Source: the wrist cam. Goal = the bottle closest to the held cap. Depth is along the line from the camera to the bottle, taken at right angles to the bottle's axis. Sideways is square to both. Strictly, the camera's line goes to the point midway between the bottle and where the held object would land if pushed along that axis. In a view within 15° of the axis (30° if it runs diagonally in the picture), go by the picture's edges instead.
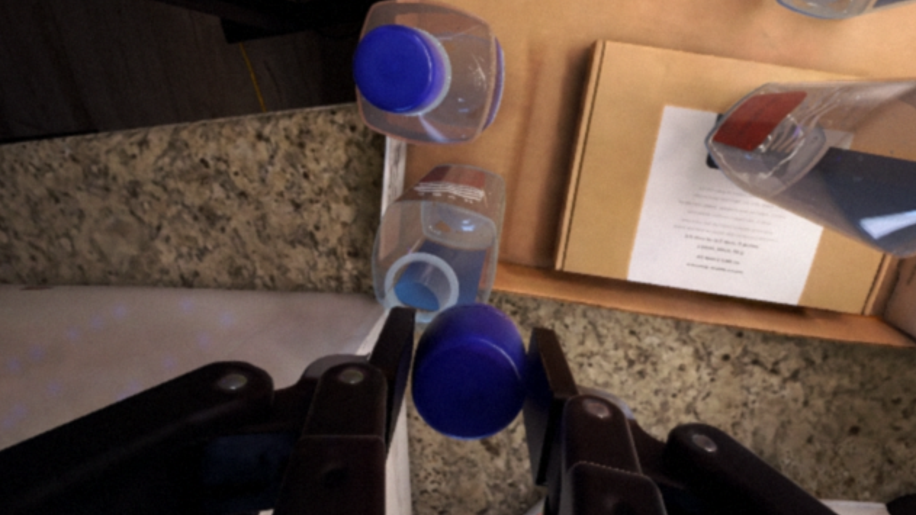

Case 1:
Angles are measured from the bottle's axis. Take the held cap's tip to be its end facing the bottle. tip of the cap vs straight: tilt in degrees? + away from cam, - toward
+6°
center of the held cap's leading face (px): [471, 348]
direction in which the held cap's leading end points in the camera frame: [-0.03, -0.19, 0.98]
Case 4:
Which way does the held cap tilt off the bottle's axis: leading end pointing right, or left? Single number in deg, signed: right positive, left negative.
-3
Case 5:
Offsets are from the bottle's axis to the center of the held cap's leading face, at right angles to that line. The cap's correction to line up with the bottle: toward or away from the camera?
Away
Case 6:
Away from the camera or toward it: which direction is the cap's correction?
Away from the camera.
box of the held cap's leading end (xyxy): [420, 300, 522, 395]
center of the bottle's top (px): [411, 307]
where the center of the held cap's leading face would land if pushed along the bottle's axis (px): [484, 284]
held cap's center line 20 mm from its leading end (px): [469, 387]
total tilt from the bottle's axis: 6 deg
